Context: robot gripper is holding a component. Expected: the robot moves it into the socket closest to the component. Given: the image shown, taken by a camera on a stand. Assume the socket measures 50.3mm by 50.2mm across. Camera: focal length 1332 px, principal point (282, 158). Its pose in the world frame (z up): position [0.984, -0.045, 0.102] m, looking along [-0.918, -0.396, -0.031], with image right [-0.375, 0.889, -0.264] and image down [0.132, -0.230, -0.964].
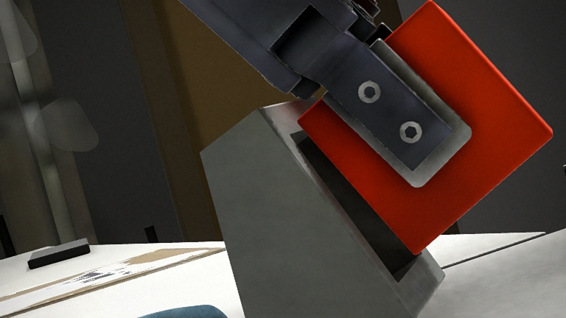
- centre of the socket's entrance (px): (359, 197)
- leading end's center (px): (366, 183)
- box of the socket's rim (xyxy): [289, 122, 422, 283]
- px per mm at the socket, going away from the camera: 0.7
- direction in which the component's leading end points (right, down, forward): [-0.73, 0.66, 0.17]
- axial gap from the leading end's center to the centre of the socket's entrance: 4.3 mm
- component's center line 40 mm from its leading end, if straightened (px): (478, 101)
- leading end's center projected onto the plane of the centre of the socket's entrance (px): (355, 191)
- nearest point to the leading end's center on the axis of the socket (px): (371, 188)
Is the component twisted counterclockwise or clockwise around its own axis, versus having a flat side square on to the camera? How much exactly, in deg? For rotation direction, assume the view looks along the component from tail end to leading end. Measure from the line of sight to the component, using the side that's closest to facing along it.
clockwise, 3°
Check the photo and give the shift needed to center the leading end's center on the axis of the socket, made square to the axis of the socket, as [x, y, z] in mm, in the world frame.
[-0.7, 0.7, -2.0]
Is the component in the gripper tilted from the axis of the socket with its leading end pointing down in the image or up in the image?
down
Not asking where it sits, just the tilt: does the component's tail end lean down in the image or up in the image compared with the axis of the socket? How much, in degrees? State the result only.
up, 5°
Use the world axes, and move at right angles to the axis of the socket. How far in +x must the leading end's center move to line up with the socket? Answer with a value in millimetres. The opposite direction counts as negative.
-0.7
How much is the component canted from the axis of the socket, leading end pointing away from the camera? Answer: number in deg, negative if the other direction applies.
-4
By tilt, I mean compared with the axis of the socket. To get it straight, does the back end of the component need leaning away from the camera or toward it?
Toward the camera
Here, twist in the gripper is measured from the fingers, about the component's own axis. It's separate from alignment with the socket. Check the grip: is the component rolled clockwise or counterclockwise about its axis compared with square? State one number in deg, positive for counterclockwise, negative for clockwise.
-10
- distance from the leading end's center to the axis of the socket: 2.2 mm
